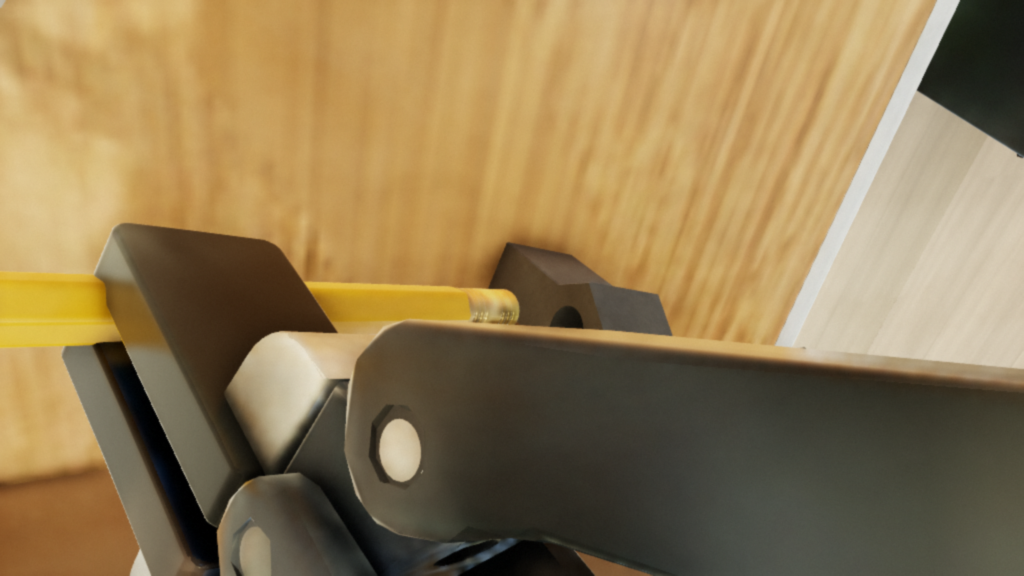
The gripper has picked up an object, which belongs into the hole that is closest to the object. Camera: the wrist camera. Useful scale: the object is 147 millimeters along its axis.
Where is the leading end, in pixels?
(503, 310)
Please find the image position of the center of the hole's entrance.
(565, 334)
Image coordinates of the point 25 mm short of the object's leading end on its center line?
(403, 310)
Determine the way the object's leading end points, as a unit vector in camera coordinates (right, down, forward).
[0.60, 0.02, 0.80]
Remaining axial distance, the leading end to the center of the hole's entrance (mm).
17.0 mm
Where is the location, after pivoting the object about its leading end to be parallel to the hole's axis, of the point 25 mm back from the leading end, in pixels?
(375, 292)
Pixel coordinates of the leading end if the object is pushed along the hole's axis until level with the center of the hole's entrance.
(577, 321)
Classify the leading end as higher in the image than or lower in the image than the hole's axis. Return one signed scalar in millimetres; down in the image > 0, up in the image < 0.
-2.6
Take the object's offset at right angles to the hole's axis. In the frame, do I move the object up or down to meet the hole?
down
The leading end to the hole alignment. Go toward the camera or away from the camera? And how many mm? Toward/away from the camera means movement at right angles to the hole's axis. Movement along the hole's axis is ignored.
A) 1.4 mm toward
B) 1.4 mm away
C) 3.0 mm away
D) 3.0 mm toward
C
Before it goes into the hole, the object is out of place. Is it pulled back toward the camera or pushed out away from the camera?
Pulled back
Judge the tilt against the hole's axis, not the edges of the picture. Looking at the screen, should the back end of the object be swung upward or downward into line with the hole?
upward
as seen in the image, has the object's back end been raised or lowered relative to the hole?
it's been lowered.
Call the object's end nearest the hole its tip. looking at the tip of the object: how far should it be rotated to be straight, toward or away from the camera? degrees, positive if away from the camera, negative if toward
-18°
